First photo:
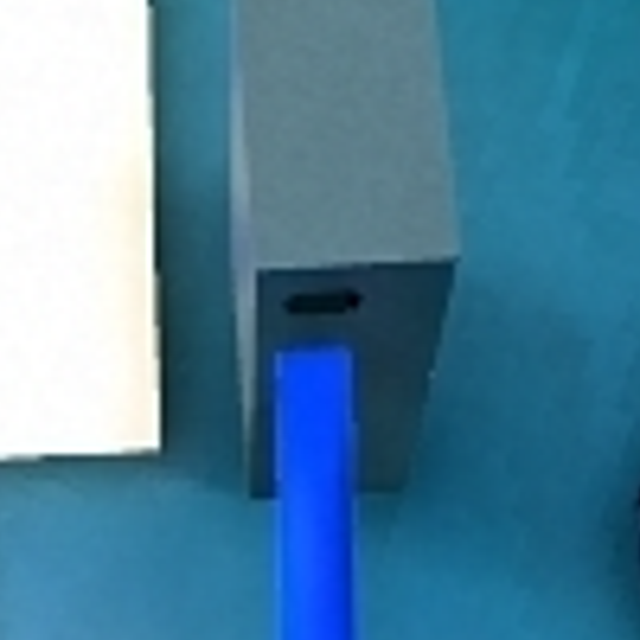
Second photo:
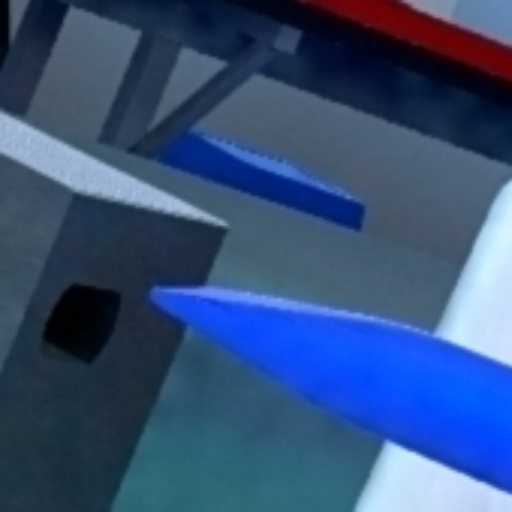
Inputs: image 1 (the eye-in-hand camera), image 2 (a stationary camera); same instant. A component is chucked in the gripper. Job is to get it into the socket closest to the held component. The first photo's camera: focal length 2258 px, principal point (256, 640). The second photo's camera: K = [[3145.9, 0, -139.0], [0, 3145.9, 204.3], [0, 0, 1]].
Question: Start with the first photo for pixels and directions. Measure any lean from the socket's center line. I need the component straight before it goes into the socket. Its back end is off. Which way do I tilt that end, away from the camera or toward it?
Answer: Away from the camera.

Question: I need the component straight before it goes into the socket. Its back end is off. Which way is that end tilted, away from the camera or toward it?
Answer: Toward the camera.

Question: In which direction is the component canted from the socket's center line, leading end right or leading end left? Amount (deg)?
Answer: 3° right

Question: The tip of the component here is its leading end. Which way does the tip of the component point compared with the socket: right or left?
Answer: Right

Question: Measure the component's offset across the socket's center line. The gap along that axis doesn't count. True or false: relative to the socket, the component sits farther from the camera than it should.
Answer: False

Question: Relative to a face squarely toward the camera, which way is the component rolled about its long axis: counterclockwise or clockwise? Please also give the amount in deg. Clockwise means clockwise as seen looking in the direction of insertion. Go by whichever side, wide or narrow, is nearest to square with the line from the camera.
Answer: Can't tell exactly from this view: somewhere between 13° clockwise and 27° counterclockwise. I'd look again from closer, or from another side.
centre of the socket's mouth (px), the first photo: (322, 303)
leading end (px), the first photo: (314, 351)
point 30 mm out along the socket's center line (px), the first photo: (343, 550)
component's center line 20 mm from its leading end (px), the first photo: (316, 516)
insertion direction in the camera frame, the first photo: [-0.07, -0.96, 0.26]
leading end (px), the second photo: (180, 291)
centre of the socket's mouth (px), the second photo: (81, 324)
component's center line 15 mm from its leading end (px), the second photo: (335, 356)
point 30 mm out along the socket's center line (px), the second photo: (387, 488)
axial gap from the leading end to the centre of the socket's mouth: 8.4 mm
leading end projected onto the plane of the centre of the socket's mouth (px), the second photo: (98, 249)
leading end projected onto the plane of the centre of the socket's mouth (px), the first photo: (308, 282)

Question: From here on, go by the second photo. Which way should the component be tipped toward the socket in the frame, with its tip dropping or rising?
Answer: rising

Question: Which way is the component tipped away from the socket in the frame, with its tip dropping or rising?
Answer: dropping
